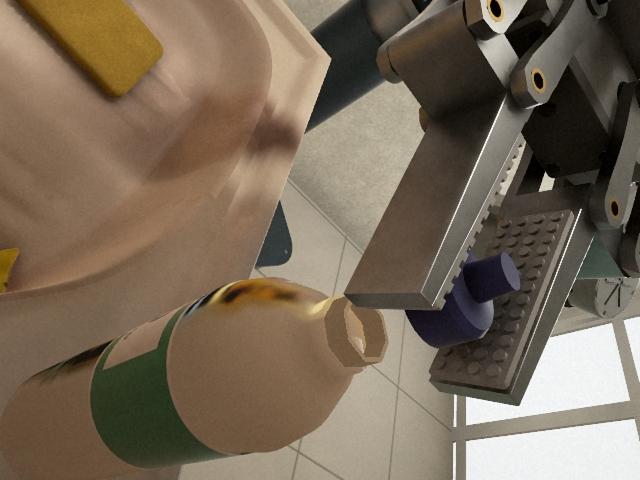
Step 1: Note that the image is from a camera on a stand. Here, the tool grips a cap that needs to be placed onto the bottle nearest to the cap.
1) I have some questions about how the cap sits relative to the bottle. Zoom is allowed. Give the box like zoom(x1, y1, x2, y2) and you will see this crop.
zoom(320, 160, 590, 430)
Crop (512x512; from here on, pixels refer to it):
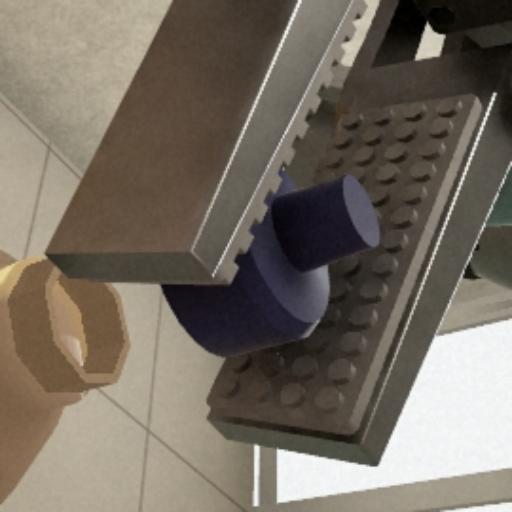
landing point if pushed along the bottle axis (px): (85, 301)
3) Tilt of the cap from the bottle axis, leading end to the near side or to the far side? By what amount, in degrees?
far side, 1°
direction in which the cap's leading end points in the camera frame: [-0.73, 0.35, 0.59]
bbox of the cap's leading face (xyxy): [146, 173, 253, 357]
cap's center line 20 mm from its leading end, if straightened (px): (346, 216)
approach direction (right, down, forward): [-0.74, 0.35, 0.58]
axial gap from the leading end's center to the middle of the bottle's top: 19.5 mm
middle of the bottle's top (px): (89, 317)
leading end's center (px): (202, 263)
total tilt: 1°
